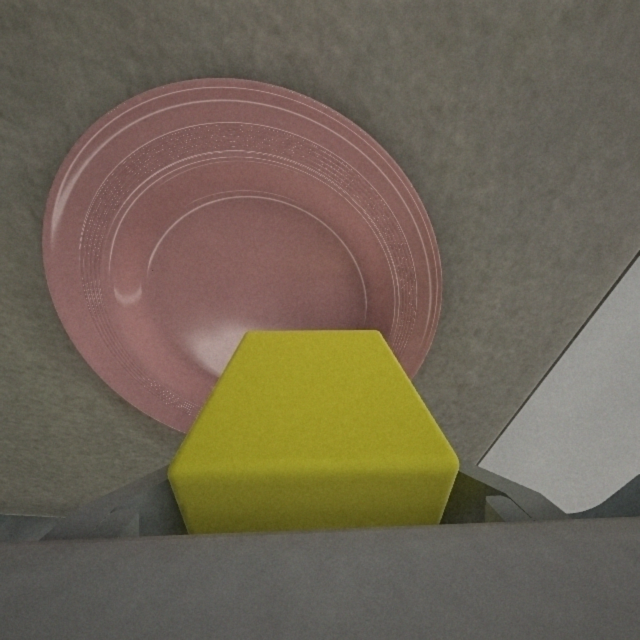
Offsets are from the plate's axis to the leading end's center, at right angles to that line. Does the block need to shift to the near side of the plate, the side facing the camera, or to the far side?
near
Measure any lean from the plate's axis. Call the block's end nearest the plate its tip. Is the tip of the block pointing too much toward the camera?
No
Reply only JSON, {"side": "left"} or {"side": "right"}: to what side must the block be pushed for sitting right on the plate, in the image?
{"side": "left"}
